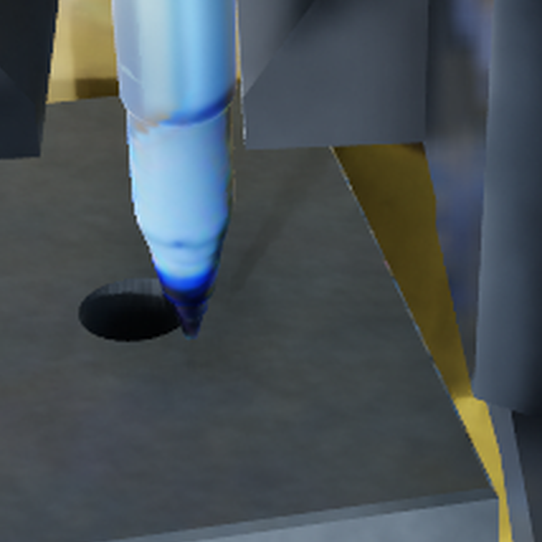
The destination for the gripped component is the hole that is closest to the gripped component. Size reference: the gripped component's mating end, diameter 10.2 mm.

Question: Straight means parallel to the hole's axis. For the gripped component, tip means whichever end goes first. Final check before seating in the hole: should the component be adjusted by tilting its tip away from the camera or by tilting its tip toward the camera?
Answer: It should be adjusted by tilting its tip 12° toward the camera.

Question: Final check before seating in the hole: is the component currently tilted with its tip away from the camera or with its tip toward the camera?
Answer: It is tilted with its tip 12° away from the camera.

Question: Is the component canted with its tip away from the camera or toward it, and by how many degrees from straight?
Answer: Tip away from the camera, 12°

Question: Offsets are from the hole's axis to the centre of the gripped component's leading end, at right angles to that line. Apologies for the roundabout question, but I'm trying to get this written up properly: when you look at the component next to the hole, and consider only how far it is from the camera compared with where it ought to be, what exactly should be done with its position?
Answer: Move it farther from the camera

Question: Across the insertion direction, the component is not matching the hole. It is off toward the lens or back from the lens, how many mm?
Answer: Toward the lens, 8.4 mm.

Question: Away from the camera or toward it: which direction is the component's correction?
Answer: Away from the camera.

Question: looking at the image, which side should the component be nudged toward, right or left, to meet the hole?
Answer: left

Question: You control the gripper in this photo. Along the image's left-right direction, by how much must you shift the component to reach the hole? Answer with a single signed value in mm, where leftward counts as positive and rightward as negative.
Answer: +5.2 mm
